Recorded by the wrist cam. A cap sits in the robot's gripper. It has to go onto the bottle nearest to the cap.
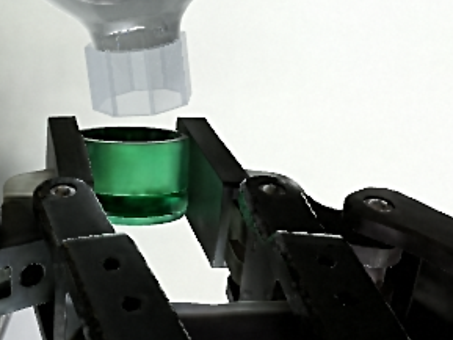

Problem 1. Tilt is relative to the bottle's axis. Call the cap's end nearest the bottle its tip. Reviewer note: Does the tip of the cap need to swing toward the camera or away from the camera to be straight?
The tip needs to swing 11° toward the camera.

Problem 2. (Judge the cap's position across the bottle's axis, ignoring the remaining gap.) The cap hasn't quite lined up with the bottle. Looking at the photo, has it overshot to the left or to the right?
It has overshot to the left.

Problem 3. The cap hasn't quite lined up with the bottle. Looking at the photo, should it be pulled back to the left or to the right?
It should be pulled back to the right.

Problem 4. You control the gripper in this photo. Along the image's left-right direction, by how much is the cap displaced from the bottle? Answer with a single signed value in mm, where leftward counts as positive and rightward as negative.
+4.3 mm

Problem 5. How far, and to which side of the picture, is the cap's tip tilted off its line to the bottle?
7° to the right

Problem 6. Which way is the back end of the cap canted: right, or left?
It's canted left.
